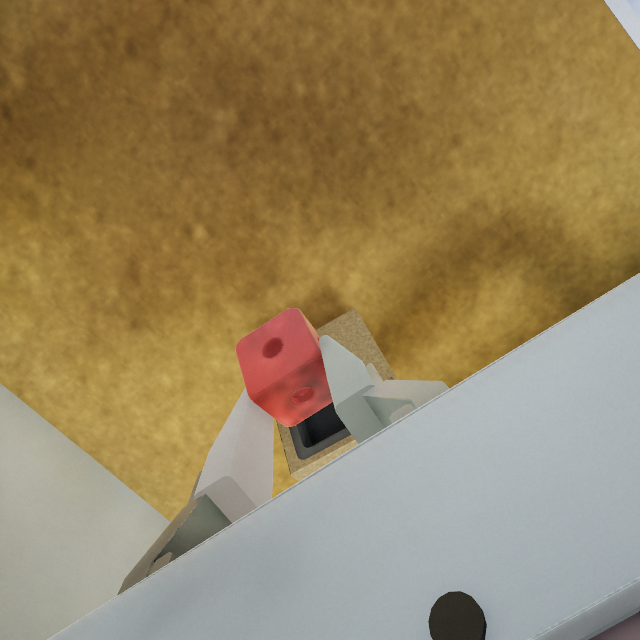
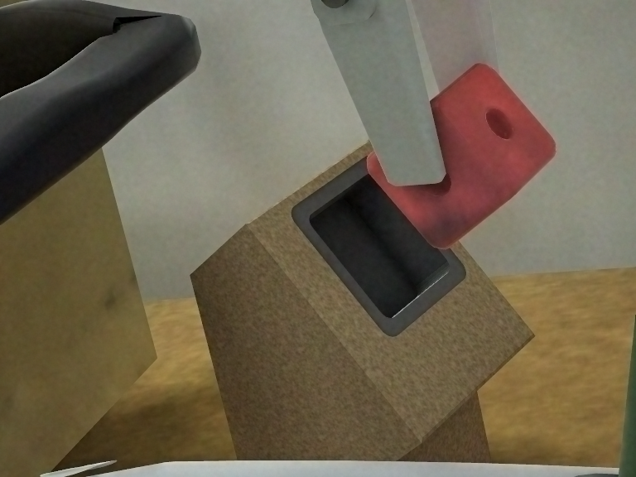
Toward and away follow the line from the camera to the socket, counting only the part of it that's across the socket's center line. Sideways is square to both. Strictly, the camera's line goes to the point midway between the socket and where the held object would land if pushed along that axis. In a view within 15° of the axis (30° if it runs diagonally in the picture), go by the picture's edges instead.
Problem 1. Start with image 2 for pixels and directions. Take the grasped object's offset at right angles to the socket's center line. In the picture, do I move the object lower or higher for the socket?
Move it lower in the picture.

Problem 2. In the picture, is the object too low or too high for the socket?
It's too high in the picture.

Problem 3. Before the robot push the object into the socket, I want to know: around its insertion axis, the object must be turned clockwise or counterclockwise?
Clockwise

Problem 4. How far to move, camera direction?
0.8 mm away from the camera.

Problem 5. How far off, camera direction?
0.8 mm too close to the camera.

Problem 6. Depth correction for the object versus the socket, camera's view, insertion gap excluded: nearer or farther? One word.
farther
